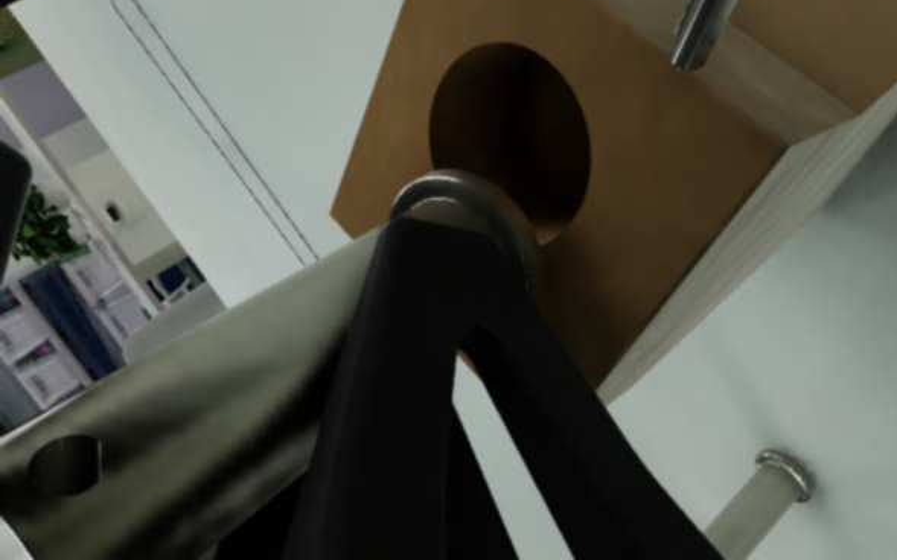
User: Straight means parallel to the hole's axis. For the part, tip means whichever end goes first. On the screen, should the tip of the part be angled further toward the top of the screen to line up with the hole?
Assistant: No
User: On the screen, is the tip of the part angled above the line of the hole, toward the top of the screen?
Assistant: Yes
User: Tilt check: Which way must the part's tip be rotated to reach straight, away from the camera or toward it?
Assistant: The tip must be rotated 2° toward the camera.
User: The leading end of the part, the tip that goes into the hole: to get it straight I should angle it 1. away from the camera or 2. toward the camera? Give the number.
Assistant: 2
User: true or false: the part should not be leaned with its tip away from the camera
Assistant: true
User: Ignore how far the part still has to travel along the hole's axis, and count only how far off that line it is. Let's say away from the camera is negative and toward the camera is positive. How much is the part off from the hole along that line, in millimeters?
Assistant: -8 mm
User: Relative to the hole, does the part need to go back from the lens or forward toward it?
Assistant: Forward toward the lens, 8 mm.
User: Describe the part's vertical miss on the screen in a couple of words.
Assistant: Too far down
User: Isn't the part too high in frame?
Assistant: No
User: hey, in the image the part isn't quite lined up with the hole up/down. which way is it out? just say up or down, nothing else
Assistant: down
